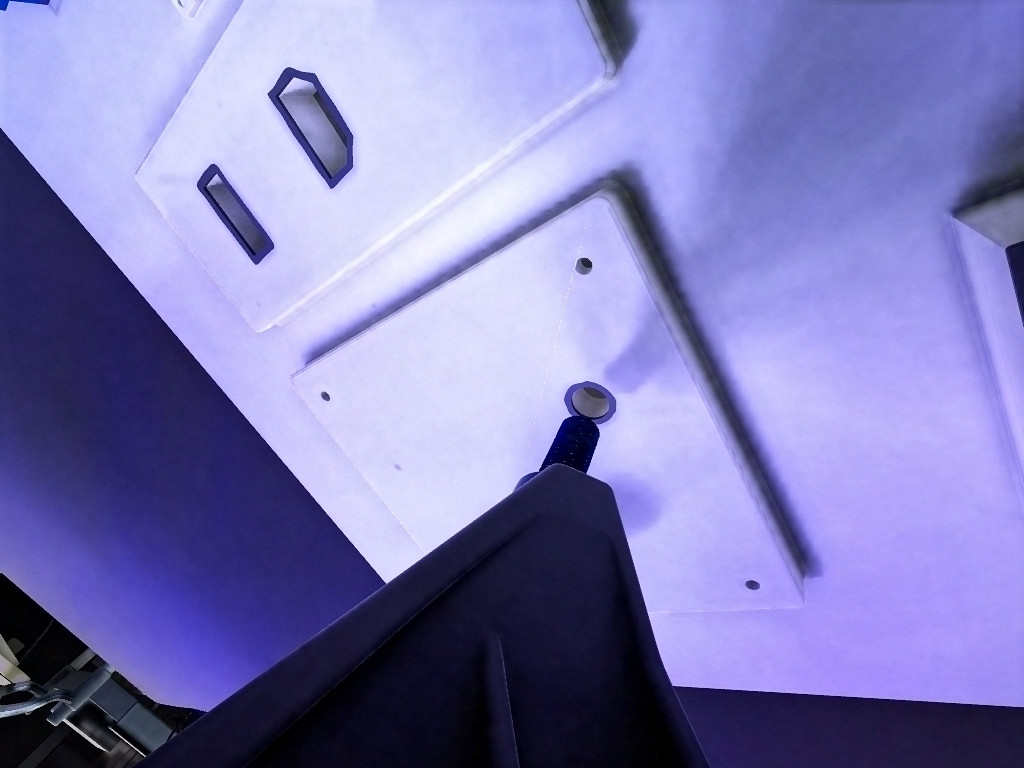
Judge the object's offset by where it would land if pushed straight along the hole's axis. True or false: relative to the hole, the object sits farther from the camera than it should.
False
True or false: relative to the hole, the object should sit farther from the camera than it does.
True
